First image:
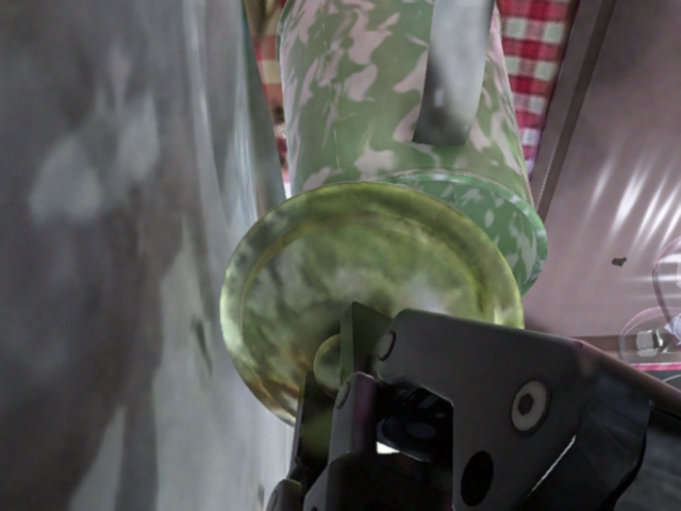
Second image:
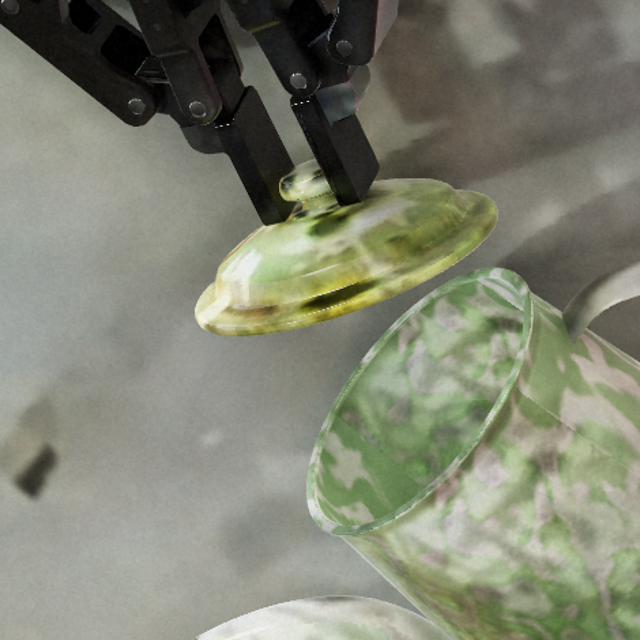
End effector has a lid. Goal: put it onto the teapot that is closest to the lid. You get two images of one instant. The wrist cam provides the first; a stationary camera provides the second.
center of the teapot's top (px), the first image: (417, 268)
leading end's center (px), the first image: (366, 324)
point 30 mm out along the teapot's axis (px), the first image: (427, 333)
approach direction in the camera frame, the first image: [-0.02, -0.74, 0.67]
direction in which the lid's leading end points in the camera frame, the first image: [0.16, -0.32, 0.93]
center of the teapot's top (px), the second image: (415, 398)
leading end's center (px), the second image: (347, 267)
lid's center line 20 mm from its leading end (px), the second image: (325, 206)
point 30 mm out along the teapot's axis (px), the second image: (343, 341)
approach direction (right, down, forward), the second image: [0.74, 0.57, 0.35]
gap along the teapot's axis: 35.5 mm
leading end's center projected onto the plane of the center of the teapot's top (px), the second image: (432, 334)
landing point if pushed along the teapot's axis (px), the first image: (362, 245)
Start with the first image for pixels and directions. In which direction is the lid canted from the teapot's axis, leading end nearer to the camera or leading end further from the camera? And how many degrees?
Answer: 30 deg further
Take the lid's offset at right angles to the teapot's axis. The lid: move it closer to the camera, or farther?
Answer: Farther
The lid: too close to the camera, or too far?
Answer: Too close
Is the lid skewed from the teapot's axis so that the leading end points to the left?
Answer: no
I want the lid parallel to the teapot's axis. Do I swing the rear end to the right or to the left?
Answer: right
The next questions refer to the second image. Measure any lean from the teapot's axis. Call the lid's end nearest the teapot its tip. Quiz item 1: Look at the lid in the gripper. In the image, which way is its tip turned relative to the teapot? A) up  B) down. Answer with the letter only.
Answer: B
